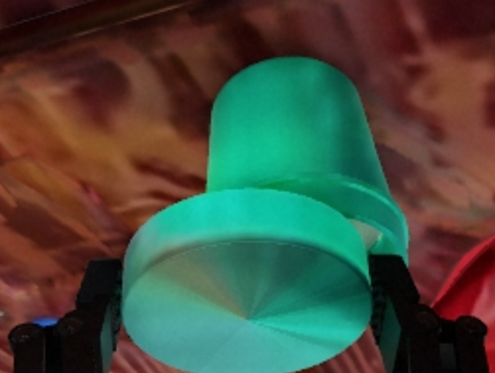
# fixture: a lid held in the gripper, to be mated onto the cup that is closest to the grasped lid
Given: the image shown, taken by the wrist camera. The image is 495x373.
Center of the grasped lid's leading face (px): (245, 270)
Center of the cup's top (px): (304, 277)
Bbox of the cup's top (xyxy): [203, 208, 408, 331]
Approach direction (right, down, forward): [-0.03, -0.67, 0.75]
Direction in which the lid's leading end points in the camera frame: [-0.03, -0.67, 0.74]
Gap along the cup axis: 3.5 mm
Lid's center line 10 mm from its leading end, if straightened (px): (246, 301)
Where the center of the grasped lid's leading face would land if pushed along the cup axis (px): (245, 259)

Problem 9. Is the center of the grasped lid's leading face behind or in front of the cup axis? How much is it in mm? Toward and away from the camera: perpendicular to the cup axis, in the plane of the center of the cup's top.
10.3 mm in front

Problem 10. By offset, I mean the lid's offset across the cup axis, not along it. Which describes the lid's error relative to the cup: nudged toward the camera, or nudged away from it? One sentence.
It's nudged toward the camera.

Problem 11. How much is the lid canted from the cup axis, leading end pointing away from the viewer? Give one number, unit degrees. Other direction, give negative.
-1

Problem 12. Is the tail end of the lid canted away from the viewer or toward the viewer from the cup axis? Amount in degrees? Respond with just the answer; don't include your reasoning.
1° away

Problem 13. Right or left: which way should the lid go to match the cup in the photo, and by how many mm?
Right, 16.4 mm
